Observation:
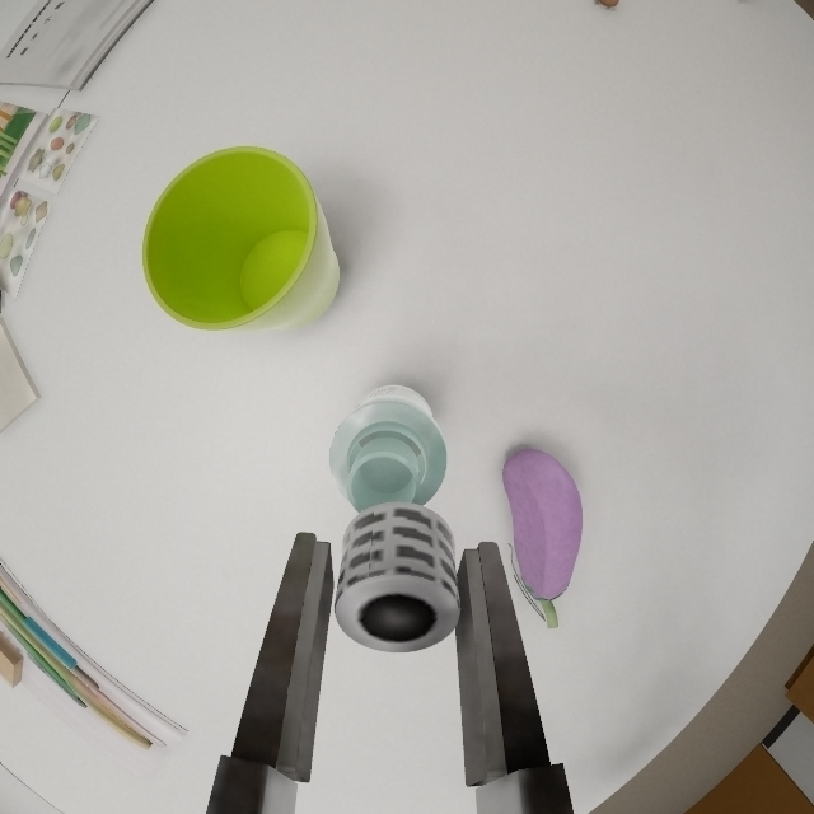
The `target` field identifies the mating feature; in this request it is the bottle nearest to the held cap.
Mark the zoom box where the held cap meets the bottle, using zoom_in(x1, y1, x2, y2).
zoom_in(200, 410, 500, 710)
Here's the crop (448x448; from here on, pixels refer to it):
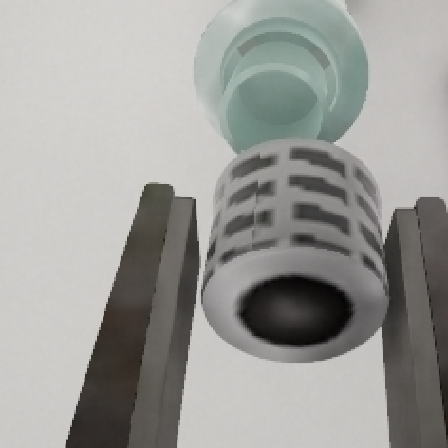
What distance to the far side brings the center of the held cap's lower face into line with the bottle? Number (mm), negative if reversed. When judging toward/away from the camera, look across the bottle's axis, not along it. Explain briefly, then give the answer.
Leading end at [296, 206], bottle at [274, 117]
Gap along the axis ≈ 13.5 mm
Pushed straight on, it lands at [297, 175]
Its miss has a component of 56.1 px to the far side
Scale that way ≈ 5.13 px/mm
Offset = 56.1 / 5.13 = 10.9 mm
Answer: -10.9
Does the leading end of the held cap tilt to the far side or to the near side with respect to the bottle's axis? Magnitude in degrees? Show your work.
If it were straight, the held cap would be seen about 26° from end-on
It's seen about 39° from end-on
Its back end leans 39 - 26 = 13° to the far side, so its leading end points to the near side
Answer: Near side, 13°
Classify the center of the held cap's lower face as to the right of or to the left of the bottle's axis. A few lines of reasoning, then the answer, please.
Leading end at [296, 206], bottle at [274, 117]
Gap along the axis ≈ 13.5 mm
Pushed straight on, it lands at [297, 175]
Its miss has a component of 28.1 px right
Scale that way ≈ 5.53 px/mm
Offset = 28.1 / 5.53 = 5.1 mm
Answer: Right
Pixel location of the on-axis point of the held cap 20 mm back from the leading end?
[295, 296]
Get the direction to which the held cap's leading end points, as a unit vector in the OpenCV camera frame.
[0.00, -0.34, 0.94]
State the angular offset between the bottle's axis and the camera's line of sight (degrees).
18°
